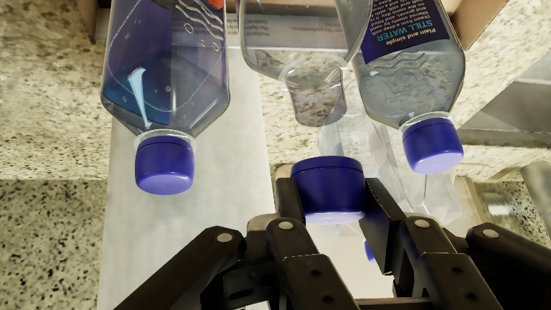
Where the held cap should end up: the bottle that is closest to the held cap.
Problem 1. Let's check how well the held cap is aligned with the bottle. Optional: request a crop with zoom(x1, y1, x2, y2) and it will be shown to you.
zoom(190, 40, 410, 260)
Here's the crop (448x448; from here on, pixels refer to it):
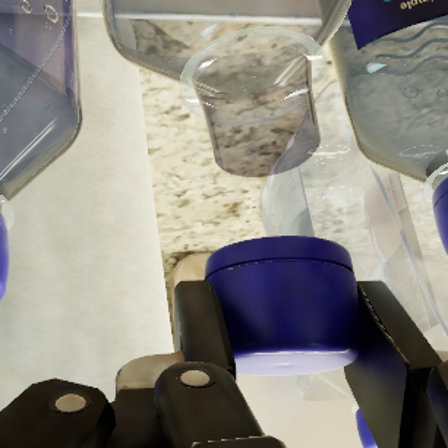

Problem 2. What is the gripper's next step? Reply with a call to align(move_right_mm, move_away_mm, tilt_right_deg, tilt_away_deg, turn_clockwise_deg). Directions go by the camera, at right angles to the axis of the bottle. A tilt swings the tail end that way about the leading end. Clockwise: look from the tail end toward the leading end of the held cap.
align(2.5, -2.2, 7, -8, 0)

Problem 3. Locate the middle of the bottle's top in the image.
(267, 148)

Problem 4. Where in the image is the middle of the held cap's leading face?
(277, 257)

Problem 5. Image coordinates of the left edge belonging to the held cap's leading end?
(205, 262)

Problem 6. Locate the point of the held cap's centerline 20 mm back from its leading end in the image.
(283, 355)

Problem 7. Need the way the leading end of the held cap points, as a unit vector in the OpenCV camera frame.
[-0.02, -0.95, 0.32]

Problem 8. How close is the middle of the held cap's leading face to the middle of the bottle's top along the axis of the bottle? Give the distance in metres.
0.025 m

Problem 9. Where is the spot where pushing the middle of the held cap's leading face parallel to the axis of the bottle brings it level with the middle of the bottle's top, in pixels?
(256, 156)
